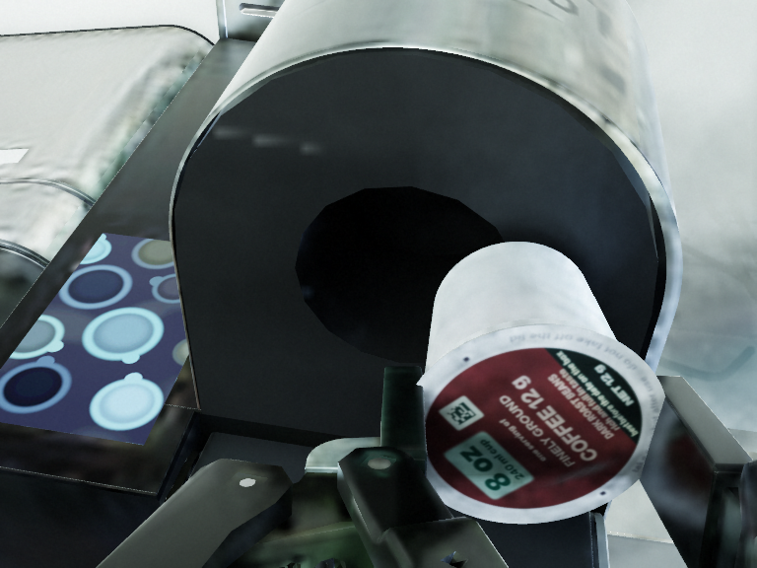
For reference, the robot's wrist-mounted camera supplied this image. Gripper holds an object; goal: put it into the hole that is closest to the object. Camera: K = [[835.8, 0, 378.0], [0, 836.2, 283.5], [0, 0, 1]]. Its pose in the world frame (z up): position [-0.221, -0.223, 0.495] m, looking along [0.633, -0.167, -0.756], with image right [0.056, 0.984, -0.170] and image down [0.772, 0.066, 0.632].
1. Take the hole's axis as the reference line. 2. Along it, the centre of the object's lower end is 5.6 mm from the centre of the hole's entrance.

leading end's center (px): (510, 303)
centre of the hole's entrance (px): (405, 281)
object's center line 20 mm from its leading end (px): (518, 354)
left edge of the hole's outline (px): (294, 264)
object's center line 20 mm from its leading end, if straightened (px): (505, 363)
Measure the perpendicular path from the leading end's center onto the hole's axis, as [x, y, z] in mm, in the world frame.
[-0.2, -25.8, 0.0]
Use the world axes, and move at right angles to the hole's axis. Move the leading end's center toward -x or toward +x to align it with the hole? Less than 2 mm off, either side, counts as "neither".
neither
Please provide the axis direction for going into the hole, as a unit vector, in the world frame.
[0.00, 0.00, -1.00]
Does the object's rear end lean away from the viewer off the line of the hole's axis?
no
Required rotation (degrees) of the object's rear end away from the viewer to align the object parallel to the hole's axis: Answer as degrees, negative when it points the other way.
8.1
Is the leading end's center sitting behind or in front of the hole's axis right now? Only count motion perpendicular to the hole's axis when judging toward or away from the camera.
in front
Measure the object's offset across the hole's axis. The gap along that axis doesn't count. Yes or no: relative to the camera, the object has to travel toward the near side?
No
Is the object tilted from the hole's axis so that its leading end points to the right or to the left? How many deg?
7.0° left
